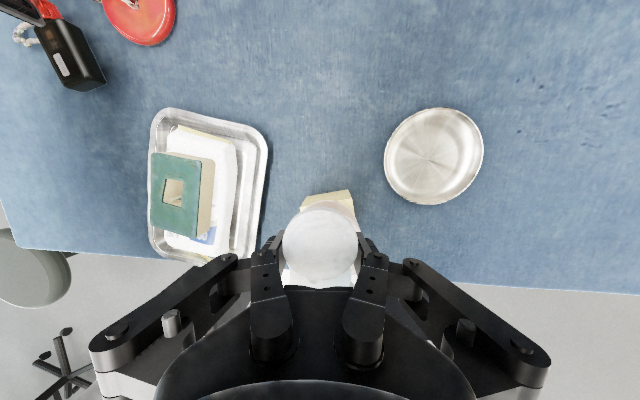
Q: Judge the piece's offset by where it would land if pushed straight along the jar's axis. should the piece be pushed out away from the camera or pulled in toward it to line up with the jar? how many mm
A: pushed out away from the camera, 29.9 mm
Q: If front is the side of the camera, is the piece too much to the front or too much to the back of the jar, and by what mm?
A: Too much to the front, 29.9 mm.
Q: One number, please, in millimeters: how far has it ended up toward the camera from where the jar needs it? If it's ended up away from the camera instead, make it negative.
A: +29.9 mm
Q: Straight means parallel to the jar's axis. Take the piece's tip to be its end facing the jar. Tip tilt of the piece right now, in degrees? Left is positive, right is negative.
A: +3.0°
